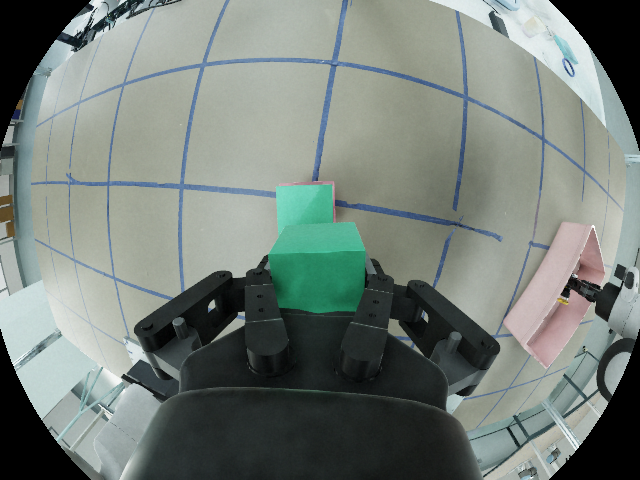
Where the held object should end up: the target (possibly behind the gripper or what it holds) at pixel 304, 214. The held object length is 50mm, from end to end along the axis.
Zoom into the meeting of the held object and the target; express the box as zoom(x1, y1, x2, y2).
zoom(250, 150, 430, 330)
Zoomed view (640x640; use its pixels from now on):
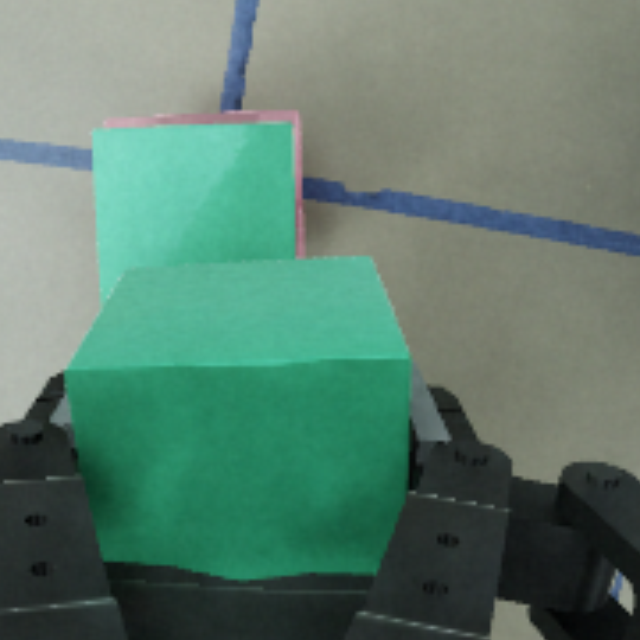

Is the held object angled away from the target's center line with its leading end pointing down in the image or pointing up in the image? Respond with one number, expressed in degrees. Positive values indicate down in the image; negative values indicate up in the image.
-7

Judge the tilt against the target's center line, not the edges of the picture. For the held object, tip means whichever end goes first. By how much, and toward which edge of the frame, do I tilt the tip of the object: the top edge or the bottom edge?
7° toward the bottom edge

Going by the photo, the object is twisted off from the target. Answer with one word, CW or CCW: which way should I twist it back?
CW

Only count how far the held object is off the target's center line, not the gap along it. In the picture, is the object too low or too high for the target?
It's too low in the picture.

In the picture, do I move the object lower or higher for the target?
Move it higher in the picture.

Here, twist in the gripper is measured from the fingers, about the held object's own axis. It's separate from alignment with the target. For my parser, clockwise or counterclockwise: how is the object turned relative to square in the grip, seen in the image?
counterclockwise

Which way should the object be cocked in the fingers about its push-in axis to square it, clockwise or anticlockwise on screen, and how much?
clockwise, 6°
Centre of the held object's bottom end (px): x=254, y=370
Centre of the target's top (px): x=194, y=230
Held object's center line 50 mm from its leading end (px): x=245, y=505
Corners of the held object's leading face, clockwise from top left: x=123, y=267, x=371, y=254, x=373, y=464, x=149, y=473
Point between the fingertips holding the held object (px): x=252, y=409
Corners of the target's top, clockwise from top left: x=89, y=128, x=294, y=121, x=298, y=331, x=101, y=334
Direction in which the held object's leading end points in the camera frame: [0.03, -0.35, 0.94]
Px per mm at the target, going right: 4.2

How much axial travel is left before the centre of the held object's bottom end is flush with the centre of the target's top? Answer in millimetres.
Unclear when looking along the axis: probably 17 to 38 mm. A side view would settle it.
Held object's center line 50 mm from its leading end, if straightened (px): x=244, y=469
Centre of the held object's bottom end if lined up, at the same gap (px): x=178, y=248
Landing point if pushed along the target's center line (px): x=257, y=334
